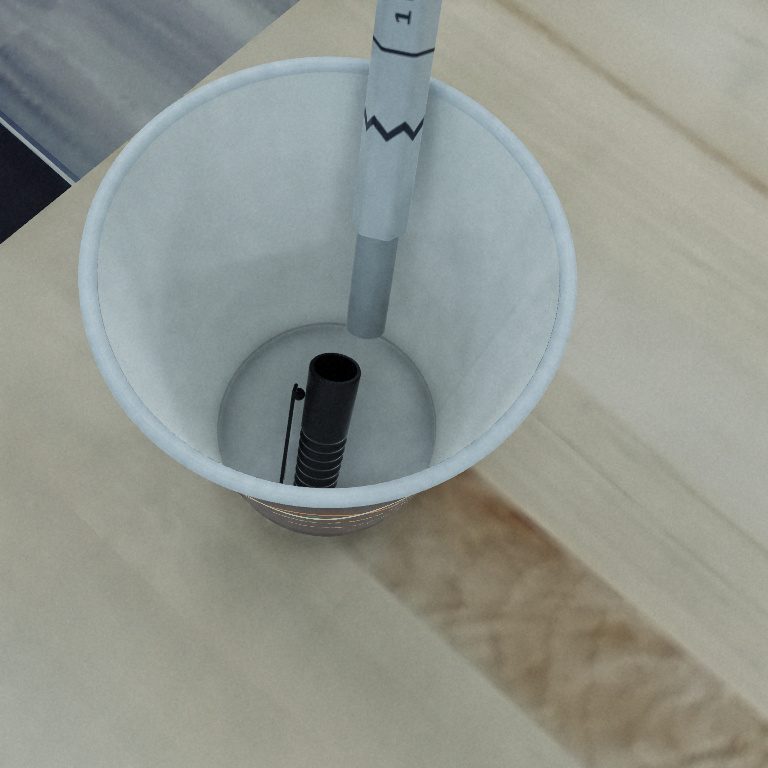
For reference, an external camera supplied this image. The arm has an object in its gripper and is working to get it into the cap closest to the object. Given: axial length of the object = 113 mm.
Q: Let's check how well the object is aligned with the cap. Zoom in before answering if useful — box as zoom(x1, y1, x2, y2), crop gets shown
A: zoom(250, 180, 490, 420)
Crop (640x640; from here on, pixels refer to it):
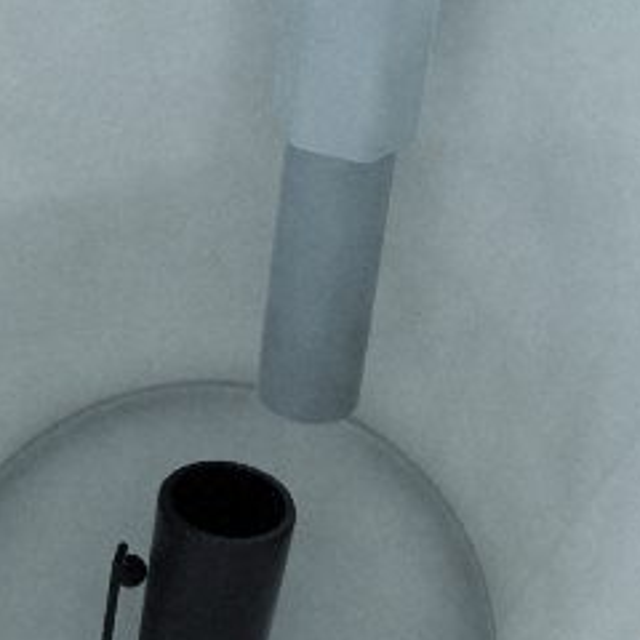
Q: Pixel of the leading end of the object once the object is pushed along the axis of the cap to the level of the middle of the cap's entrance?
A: (287, 496)
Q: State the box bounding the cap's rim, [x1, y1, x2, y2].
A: [170, 465, 285, 538]
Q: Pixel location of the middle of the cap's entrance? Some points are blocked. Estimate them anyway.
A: (228, 501)
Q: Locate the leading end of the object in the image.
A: (308, 391)
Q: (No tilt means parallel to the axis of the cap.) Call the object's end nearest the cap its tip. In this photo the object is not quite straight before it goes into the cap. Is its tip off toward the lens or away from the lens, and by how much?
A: Away from the lens, 4°
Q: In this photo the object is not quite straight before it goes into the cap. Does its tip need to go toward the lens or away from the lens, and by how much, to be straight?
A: Toward the lens, 4°
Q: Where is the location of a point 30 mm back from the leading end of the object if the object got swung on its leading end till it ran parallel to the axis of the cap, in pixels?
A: (370, 76)
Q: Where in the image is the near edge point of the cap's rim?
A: (221, 537)
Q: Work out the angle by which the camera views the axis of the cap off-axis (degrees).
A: 53°
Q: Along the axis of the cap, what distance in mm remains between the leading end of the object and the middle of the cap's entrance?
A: 11.4 mm
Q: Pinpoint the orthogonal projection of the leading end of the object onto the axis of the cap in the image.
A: (247, 395)
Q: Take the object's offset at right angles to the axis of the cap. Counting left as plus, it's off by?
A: -5.1 mm
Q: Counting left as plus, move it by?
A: 5.1 mm
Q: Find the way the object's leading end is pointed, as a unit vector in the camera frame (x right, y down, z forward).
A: [-0.12, 0.74, 0.66]
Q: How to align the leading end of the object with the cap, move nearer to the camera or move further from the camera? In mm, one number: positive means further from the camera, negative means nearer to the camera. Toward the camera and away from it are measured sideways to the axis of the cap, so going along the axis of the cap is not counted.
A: -2.3
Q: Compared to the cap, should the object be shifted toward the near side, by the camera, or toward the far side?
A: Toward the near side, 2.3 mm.
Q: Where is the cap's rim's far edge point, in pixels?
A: (235, 467)
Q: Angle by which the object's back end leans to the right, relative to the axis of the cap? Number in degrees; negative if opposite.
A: -3
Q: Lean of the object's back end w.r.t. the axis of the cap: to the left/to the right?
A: left
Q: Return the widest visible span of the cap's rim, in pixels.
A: 118 px
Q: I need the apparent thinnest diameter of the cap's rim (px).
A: 70 px
